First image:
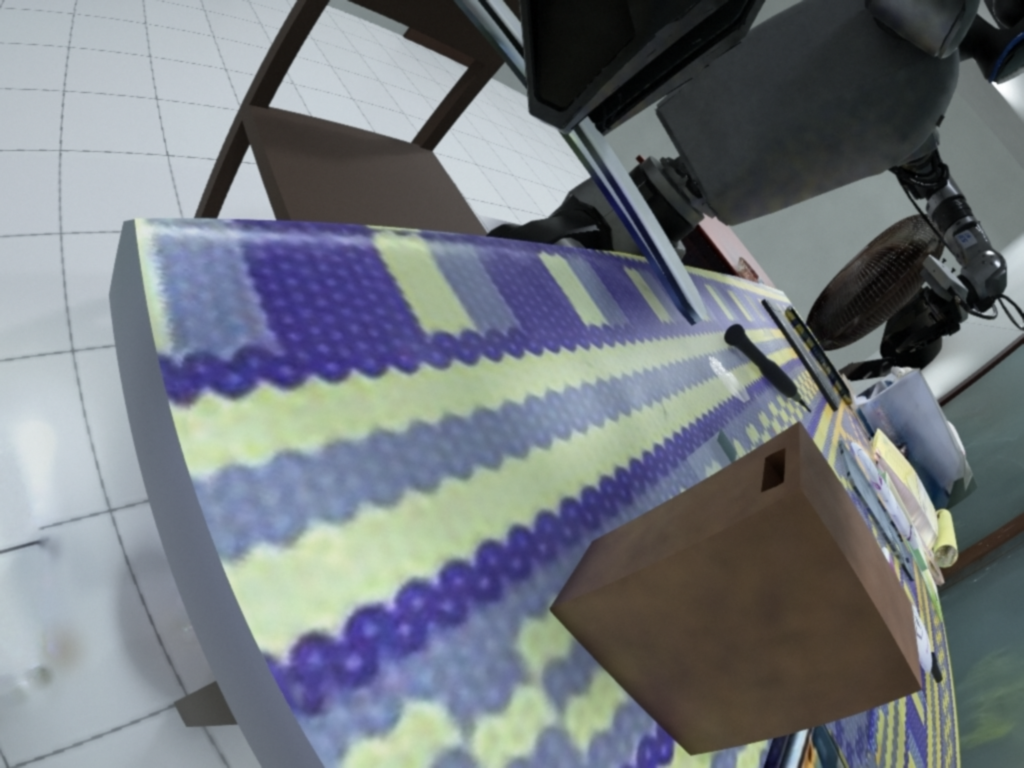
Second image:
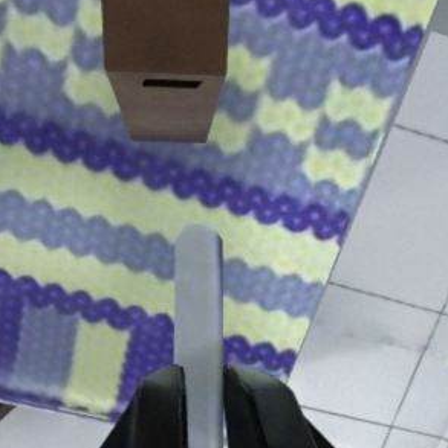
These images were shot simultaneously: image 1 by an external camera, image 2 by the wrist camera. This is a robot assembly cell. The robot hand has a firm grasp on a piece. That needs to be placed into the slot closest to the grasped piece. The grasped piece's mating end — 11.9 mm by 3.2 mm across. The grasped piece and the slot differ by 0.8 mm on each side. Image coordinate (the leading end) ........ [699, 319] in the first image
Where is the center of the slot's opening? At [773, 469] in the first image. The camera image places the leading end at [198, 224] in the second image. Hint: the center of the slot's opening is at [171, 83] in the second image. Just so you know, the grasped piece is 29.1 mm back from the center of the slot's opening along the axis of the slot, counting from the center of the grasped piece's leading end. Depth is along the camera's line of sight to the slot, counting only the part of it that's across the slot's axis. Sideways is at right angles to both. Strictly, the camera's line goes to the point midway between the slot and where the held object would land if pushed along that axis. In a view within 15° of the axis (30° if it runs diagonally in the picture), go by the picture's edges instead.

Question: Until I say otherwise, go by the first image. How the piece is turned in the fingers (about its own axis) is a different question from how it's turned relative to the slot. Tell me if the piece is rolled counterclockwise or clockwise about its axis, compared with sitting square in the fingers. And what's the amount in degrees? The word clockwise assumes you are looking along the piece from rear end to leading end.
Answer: Counterclockwise, 3°
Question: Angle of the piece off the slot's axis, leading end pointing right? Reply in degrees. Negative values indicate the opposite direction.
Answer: -9
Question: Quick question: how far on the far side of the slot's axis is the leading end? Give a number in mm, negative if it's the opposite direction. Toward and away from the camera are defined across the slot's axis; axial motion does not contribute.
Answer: -8.0
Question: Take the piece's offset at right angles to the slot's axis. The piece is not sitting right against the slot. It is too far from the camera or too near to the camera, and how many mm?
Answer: Too near to the camera, by 8.0 mm.
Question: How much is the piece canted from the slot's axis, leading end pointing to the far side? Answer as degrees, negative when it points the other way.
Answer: 3
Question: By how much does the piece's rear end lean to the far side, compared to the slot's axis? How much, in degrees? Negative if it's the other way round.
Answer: -3
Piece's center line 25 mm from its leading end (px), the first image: [610, 175]
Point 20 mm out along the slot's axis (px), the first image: [706, 378]
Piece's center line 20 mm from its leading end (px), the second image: [198, 313]
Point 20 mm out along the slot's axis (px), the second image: [171, 184]
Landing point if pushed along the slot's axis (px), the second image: [202, 71]
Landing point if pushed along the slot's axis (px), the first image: [808, 466]
